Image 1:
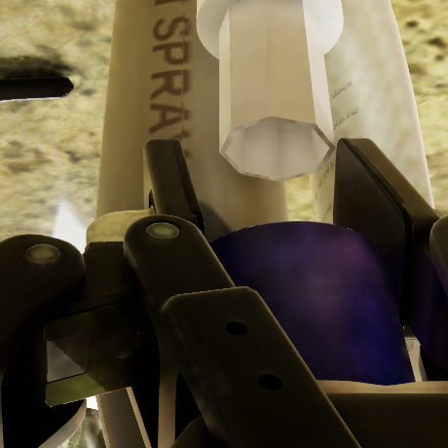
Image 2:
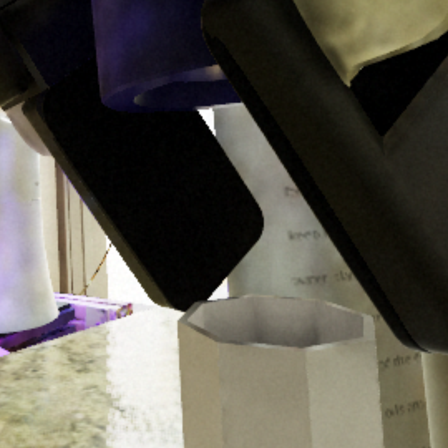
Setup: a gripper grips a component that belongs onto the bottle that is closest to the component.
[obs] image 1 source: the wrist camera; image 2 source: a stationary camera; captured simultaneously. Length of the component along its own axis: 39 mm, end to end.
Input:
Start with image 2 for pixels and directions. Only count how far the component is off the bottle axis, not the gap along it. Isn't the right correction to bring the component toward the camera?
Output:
No
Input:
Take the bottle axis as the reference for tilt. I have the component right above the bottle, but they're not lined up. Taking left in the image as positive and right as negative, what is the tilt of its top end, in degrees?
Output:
5°
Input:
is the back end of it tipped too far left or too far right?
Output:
left
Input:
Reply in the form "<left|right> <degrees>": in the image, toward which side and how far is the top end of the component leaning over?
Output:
left 5
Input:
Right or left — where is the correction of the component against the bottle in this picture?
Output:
Right
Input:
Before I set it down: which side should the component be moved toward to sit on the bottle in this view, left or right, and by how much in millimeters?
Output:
Right, 2 millimeters
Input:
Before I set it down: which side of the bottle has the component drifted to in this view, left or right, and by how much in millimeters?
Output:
Left, 2 millimeters
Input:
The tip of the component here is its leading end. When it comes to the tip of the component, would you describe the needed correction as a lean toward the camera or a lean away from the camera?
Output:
Away
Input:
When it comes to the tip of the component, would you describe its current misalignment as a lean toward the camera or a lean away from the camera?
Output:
Toward
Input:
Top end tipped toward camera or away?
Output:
away
